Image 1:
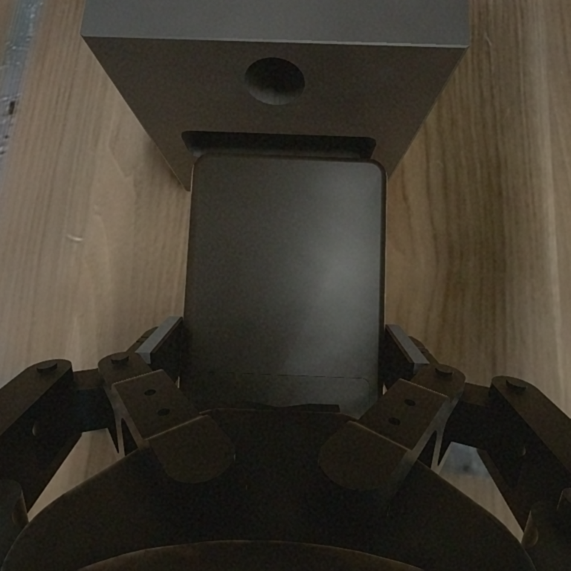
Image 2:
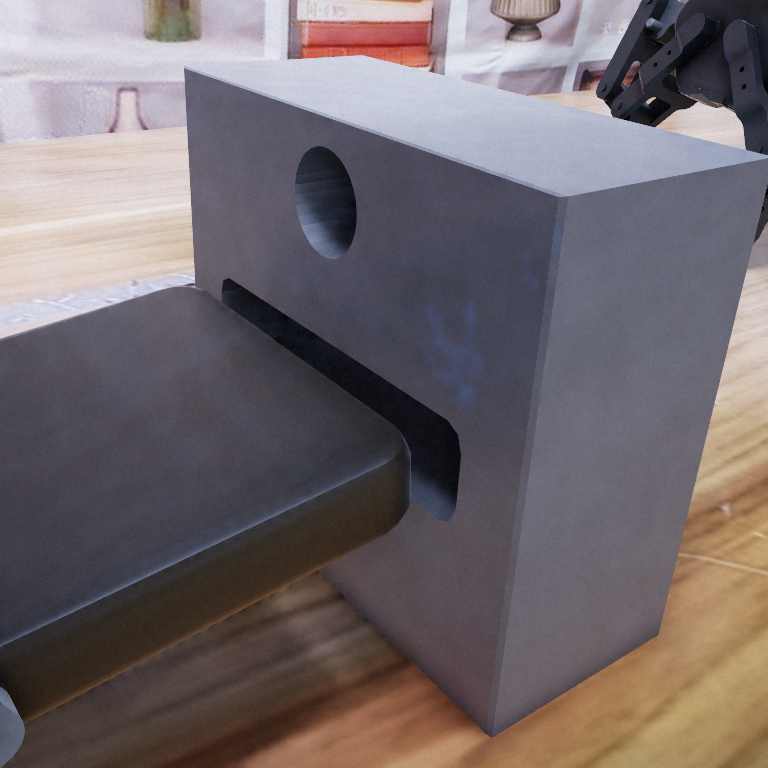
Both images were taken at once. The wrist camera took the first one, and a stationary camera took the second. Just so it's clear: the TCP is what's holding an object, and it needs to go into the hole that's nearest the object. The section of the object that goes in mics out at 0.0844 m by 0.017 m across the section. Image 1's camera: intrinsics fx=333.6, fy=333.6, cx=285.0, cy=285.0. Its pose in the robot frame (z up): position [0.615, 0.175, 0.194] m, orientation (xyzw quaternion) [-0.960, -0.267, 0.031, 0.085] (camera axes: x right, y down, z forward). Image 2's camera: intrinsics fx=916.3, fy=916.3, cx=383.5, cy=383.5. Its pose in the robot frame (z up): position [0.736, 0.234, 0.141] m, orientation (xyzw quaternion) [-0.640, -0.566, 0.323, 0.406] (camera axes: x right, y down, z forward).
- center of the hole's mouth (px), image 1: (278, 148)
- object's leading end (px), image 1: (290, 160)
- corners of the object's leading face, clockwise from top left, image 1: (201, 148), (380, 156), (371, 170), (209, 164)
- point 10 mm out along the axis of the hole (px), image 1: (277, 167)
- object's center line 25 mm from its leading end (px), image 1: (288, 215)
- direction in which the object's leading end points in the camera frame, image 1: [0.04, -1.00, 0.08]
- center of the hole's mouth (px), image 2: (321, 384)
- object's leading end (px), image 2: (296, 379)
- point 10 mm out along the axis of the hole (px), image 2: (281, 396)
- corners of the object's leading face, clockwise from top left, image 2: (202, 282), (417, 434), (417, 504), (210, 340)
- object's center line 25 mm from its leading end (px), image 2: (183, 424)
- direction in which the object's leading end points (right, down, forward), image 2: [0.80, -0.33, 0.51]
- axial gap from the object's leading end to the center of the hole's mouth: 10.0 mm
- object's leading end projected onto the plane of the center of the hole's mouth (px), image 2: (338, 368)
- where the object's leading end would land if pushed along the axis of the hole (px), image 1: (291, 140)
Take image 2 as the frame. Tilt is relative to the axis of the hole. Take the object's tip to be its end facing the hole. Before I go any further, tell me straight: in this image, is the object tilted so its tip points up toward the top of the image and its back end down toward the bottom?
Yes
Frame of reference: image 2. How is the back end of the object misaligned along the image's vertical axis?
Tilted down
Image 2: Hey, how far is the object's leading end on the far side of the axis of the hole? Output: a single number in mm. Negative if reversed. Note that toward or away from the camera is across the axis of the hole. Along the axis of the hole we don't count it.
-8.6
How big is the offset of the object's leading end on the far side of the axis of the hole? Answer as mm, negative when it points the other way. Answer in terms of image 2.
-8.6
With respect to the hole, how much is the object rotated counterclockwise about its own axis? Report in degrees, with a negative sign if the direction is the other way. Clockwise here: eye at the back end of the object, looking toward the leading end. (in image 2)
-1.2
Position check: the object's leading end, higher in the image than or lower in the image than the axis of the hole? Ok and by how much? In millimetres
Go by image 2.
2.4 mm higher
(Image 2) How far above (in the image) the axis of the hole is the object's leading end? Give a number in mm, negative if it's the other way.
2.4
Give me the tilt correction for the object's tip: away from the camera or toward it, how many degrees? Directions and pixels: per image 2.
Away from the camera, 2.5°
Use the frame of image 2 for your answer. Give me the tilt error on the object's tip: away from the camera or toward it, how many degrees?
Toward the camera, 2.5°
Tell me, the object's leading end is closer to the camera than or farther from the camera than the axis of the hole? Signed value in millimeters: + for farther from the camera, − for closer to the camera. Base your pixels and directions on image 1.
-6.8
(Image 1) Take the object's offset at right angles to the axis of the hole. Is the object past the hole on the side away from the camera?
No
